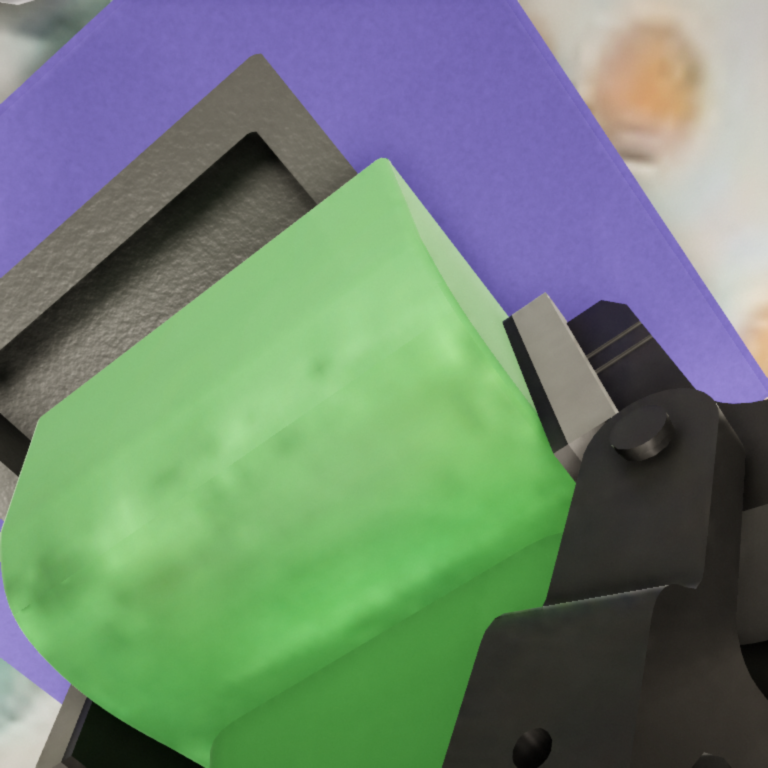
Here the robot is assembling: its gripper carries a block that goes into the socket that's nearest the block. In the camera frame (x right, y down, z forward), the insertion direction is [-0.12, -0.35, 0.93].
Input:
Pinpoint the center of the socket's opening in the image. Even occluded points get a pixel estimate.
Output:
(237, 420)
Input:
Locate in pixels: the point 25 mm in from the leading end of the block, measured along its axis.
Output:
(357, 551)
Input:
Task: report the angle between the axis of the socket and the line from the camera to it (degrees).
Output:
23
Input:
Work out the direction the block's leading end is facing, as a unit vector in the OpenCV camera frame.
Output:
[-0.13, -0.56, 0.82]
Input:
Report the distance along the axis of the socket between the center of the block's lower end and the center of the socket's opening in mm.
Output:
10.3 mm
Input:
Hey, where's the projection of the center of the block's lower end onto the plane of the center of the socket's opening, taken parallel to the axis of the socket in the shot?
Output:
(334, 407)
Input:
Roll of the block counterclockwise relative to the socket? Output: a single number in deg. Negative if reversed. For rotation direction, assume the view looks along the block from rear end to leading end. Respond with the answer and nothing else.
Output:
-1
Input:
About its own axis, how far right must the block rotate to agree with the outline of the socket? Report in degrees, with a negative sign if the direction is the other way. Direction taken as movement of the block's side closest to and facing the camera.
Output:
-1
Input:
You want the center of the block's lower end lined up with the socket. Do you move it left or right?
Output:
left
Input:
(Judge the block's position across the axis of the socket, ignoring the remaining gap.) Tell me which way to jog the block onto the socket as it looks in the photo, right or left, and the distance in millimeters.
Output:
Left, 15.7 millimeters
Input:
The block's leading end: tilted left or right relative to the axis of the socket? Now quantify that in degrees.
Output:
1° left
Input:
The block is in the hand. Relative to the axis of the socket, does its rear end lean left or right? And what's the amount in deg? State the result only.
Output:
1° right
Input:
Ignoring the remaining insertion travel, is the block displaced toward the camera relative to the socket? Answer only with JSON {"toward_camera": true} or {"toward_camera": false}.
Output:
{"toward_camera": true}
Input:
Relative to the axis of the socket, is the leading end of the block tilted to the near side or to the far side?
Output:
near side
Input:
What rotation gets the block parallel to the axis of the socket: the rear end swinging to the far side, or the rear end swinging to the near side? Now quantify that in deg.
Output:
14° to the near side
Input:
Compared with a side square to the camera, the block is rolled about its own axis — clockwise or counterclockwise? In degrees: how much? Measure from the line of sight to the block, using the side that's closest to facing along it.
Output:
31° counterclockwise
